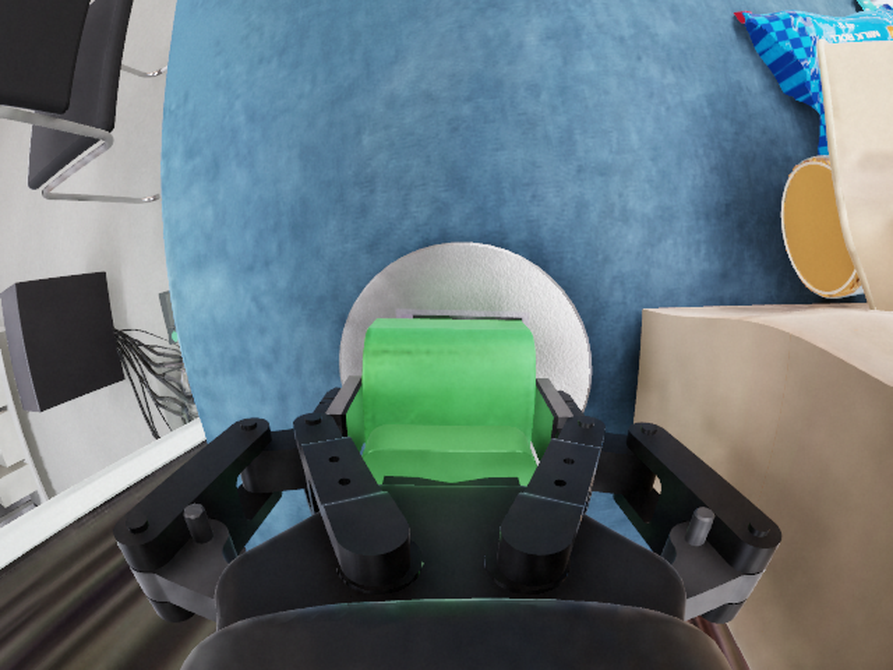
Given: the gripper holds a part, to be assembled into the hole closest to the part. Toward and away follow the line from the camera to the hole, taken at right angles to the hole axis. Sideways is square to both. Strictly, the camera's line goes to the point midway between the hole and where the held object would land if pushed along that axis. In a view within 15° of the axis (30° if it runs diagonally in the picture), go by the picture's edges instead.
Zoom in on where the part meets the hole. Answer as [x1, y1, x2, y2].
[280, 210, 570, 500]
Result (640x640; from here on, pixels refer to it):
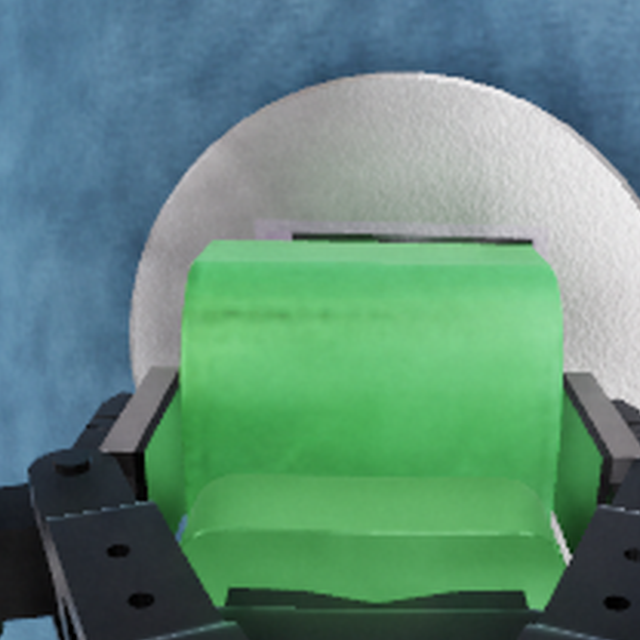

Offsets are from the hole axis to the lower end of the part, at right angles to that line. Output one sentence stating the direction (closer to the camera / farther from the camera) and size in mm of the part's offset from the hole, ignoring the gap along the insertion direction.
The part is 3 mm closer to the camera.

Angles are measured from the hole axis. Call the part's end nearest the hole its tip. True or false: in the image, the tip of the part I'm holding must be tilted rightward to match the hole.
True

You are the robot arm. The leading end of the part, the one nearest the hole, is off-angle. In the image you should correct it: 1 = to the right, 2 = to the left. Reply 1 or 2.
1

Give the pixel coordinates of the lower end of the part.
(369, 394)

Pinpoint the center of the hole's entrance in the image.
(397, 366)

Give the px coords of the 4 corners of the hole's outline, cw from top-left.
(265, 231), (536, 238), (523, 494), (272, 478)

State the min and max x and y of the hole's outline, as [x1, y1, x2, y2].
[265, 231, 536, 494]

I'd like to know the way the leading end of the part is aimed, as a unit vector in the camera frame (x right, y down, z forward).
[0.00, -0.22, 0.98]

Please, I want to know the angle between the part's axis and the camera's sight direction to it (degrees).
20

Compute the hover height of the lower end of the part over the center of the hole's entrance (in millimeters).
34

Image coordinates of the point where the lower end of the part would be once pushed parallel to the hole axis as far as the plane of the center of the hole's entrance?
(392, 349)
